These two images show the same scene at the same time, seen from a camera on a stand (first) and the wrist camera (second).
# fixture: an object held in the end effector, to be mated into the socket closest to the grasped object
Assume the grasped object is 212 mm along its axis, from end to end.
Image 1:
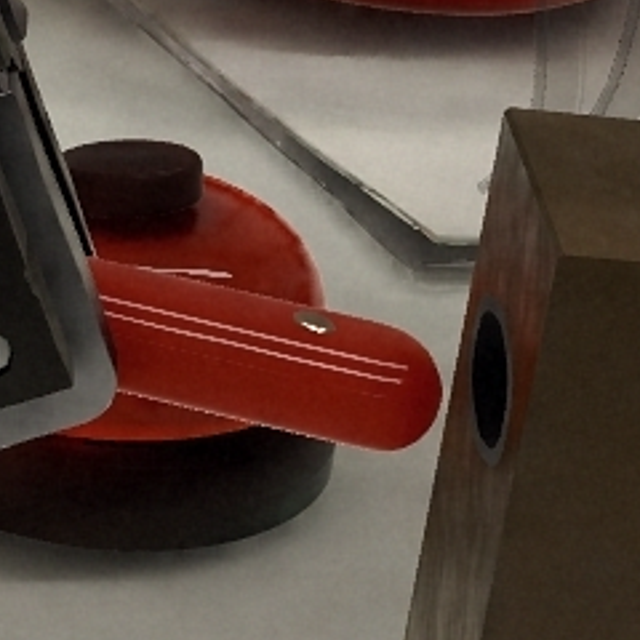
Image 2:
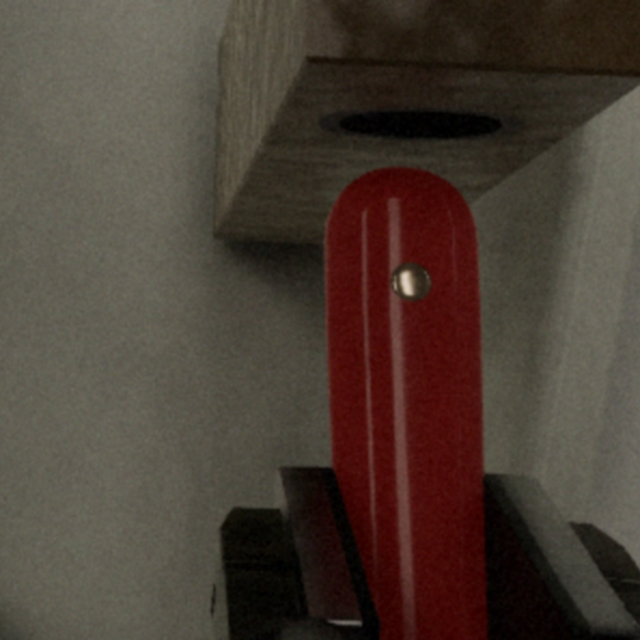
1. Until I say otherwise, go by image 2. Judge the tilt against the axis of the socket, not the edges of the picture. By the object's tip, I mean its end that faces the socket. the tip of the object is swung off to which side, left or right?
left
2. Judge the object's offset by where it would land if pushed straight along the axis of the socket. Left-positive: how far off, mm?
2 mm
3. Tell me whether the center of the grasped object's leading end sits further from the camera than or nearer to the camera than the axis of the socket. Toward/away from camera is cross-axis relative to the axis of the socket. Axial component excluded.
further
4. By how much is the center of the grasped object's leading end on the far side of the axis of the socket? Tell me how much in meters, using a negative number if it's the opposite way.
0.004
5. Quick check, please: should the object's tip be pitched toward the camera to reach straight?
Yes
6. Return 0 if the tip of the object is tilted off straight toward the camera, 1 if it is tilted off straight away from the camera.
1
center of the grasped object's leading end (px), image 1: (438, 400)
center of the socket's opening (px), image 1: (489, 378)
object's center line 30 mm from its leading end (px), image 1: (165, 337)
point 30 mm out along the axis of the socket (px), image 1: (206, 356)
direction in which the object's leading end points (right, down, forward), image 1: [0.91, 0.22, 0.34]
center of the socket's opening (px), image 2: (419, 125)
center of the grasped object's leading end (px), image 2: (398, 170)
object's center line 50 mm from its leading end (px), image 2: (411, 599)
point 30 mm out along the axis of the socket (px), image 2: (417, 381)
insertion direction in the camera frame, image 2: [0.05, -0.99, 0.15]
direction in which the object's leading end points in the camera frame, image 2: [0.04, -0.95, 0.31]
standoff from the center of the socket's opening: 0.005 m
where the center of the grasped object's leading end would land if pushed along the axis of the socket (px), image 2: (398, 132)
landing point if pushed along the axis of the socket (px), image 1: (480, 403)
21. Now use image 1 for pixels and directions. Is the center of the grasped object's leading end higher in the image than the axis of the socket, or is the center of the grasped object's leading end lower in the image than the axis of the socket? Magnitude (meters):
lower, 0.003 m
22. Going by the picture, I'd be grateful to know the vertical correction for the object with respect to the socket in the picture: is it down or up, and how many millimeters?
Up, 3 mm
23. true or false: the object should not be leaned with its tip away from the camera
true
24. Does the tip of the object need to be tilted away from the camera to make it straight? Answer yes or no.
no
